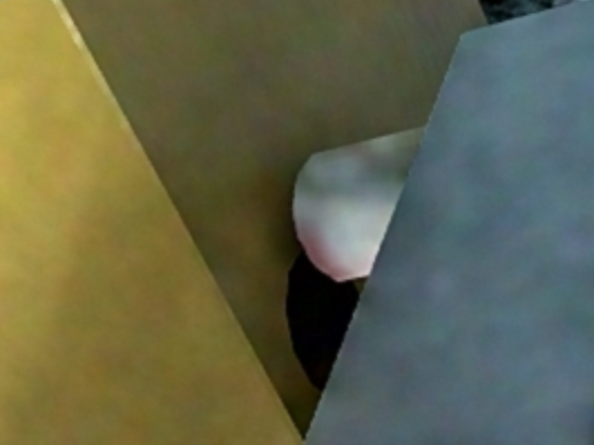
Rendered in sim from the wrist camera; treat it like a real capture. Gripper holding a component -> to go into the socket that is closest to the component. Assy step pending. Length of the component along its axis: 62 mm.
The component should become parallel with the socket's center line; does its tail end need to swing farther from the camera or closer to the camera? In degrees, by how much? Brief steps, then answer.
If it were straight, the component would be seen about 61° from end-on
It's seen about 55° from end-on
Its tail end leans 61 - 55 = 6° closer to the camera, so its leading end points farther from the camera
Final answer: Farther, 6 degrees
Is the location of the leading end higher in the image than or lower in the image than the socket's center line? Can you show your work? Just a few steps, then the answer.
Leading end at [324, 218], socket at [327, 320]
Gap along the axis ≈ 2.0 mm
Pushed straight in, it lands at [306, 222]
Its miss has a component of 100.4 px up in the image
Scale that way ≈ 10.39 px/mm
Offset = 100.4 / 10.39 = 9.7 mm
Final answer: Higher
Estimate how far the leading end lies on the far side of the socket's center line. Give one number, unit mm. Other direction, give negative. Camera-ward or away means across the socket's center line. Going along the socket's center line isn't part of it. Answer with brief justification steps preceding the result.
Leading end at [324, 218], socket at [327, 320]
Gap along the axis ≈ 2.0 mm
Pushed straight in, it lands at [306, 222]
Its miss has a component of 0.8 px closer to the camera
Scale that way ≈ 5.15 px/mm
Offset = 0.8 / 5.15 = 0.2 mm
Final answer: -0.2
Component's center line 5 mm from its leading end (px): [367, 208]
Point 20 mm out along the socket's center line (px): [514, 282]
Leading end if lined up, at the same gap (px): [345, 317]
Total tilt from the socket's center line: 6 degrees
